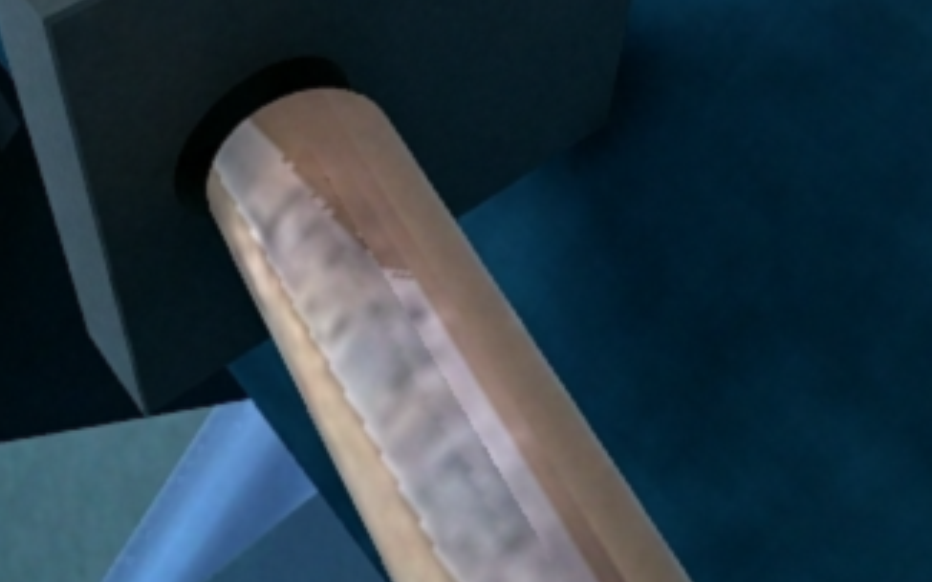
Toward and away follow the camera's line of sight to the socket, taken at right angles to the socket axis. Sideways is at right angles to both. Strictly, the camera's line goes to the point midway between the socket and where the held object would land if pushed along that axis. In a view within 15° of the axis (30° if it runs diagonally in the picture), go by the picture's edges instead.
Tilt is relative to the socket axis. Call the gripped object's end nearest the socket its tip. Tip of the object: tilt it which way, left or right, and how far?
9° to the left
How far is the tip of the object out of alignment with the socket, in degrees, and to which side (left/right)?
9 degrees, right
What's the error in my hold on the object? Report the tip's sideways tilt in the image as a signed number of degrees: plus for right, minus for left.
9°
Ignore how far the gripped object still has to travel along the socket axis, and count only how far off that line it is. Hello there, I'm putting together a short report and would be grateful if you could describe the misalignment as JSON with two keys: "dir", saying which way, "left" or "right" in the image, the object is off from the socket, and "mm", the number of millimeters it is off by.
{"dir": "right", "mm": 1.5}
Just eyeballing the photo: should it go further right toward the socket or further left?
It should go further left.
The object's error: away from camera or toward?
Away from the camera.
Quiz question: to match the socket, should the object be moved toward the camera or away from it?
Toward it
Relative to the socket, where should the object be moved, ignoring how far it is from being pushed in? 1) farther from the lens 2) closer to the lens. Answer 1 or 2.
2
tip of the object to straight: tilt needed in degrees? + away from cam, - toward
-9°
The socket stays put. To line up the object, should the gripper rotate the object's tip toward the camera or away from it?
Rotate the tip 9° toward the camera.
